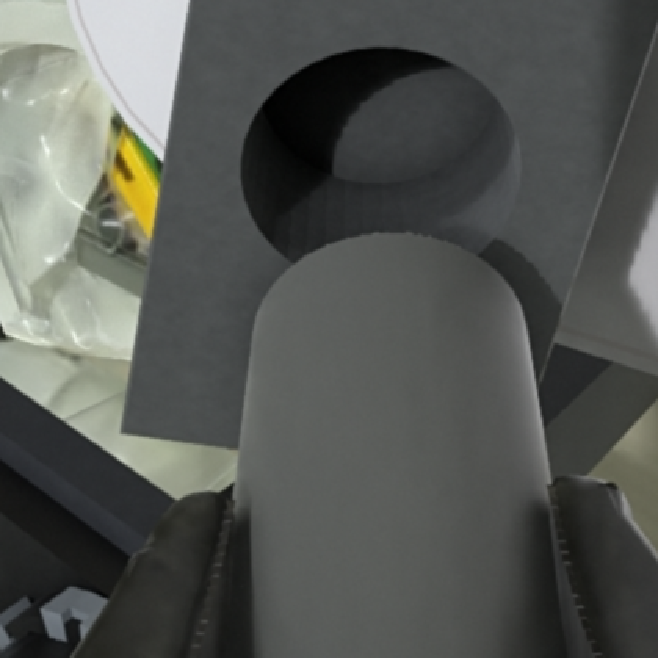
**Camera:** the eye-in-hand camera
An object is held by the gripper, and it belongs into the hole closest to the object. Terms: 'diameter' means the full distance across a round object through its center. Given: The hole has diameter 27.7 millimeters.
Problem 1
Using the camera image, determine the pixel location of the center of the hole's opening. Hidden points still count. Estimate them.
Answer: (381, 173)
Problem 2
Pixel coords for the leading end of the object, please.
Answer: (389, 341)
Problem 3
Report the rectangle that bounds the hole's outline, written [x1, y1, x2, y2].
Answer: [240, 47, 520, 288]
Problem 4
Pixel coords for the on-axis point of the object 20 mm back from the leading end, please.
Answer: (393, 505)
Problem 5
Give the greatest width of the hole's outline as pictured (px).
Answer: 280
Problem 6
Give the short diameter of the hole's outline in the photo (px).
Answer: 240
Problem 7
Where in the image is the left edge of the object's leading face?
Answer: (253, 345)
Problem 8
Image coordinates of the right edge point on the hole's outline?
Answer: (521, 169)
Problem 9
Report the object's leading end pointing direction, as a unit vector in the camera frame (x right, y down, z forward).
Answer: [-0.03, -0.47, 0.88]
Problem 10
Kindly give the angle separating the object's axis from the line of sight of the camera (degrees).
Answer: 40.9
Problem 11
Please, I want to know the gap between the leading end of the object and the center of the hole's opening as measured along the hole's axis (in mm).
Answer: 11.0
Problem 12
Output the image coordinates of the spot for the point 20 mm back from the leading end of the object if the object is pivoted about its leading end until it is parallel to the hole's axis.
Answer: (394, 497)
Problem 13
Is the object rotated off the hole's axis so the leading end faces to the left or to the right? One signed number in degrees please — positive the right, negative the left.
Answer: 0.4
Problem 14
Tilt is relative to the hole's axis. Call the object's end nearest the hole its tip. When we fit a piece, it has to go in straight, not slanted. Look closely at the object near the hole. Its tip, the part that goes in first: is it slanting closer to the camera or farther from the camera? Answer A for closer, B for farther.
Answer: A
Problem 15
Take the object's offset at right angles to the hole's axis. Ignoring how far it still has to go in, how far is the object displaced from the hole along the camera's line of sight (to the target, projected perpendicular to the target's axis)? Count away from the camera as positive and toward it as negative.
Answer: +11.9 mm
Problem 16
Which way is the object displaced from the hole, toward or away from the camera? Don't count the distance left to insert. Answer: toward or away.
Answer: away
